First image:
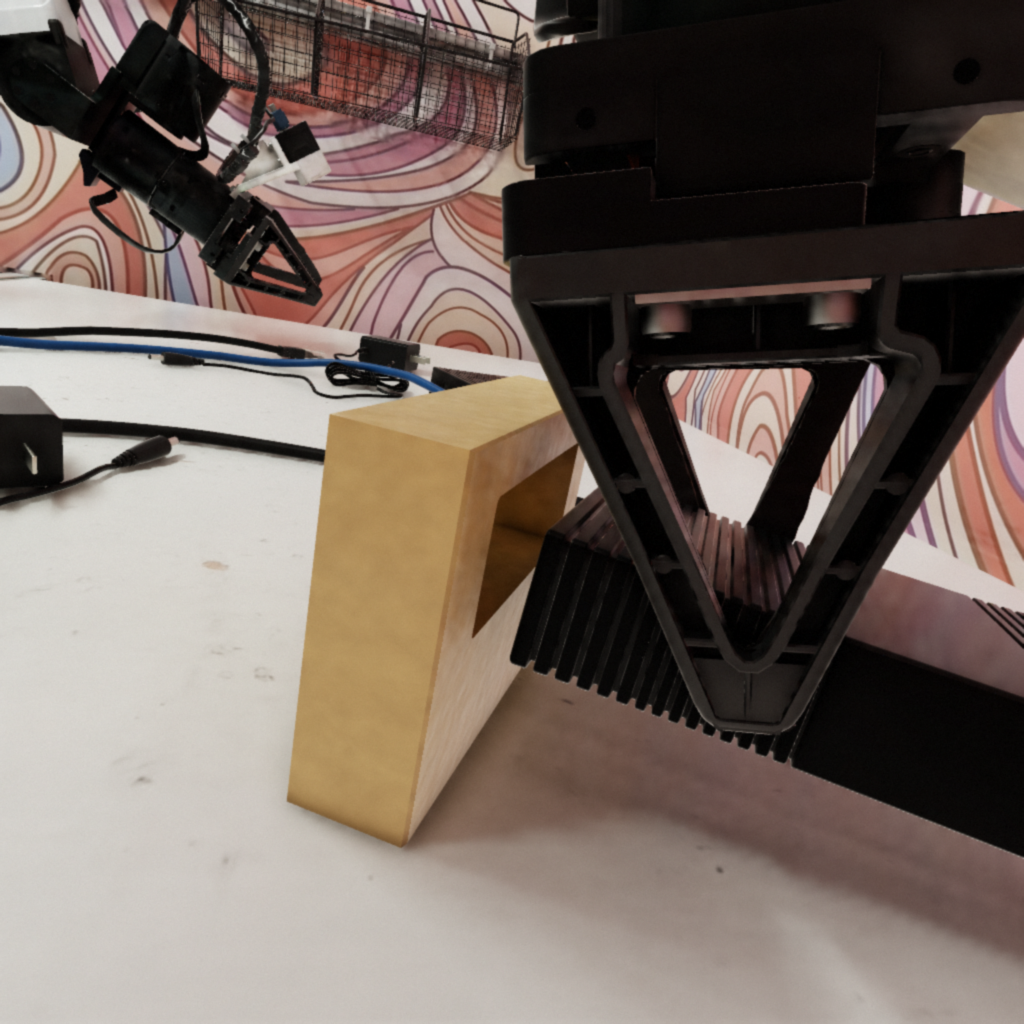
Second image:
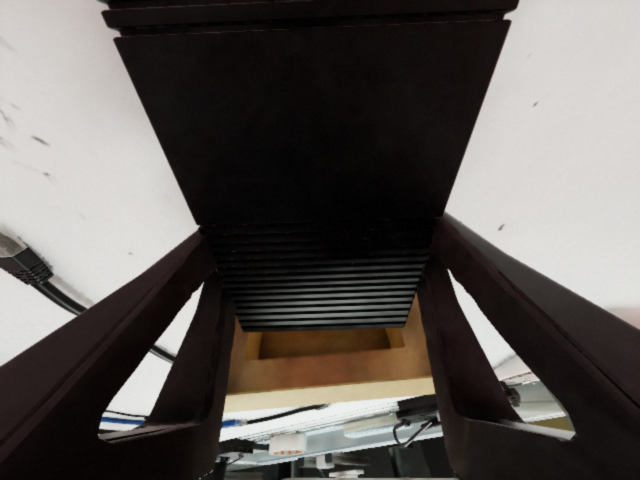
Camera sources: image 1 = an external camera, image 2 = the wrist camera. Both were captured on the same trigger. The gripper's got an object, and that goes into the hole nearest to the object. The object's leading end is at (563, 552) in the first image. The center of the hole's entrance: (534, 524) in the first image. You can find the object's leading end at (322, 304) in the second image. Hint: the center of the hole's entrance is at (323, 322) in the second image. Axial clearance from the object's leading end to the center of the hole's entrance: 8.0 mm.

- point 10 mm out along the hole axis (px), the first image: (577, 535)
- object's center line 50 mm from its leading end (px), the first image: (790, 631)
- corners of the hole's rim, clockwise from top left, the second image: (254, 302), (386, 291), (406, 347), (243, 361)
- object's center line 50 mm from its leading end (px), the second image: (318, 206)
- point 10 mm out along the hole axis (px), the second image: (322, 310)
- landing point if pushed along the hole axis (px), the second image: (323, 313)
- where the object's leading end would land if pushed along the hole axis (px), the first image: (530, 543)
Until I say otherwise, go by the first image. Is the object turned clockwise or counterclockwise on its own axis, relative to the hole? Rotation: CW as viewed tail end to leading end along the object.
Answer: clockwise
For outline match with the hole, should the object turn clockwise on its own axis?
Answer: no
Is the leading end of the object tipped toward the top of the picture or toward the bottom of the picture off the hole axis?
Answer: up
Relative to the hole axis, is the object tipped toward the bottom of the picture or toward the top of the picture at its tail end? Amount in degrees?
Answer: down, 3 degrees
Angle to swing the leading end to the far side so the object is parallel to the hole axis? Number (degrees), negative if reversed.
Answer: 1
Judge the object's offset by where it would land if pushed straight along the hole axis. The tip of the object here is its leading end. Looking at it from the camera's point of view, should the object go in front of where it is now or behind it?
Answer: front
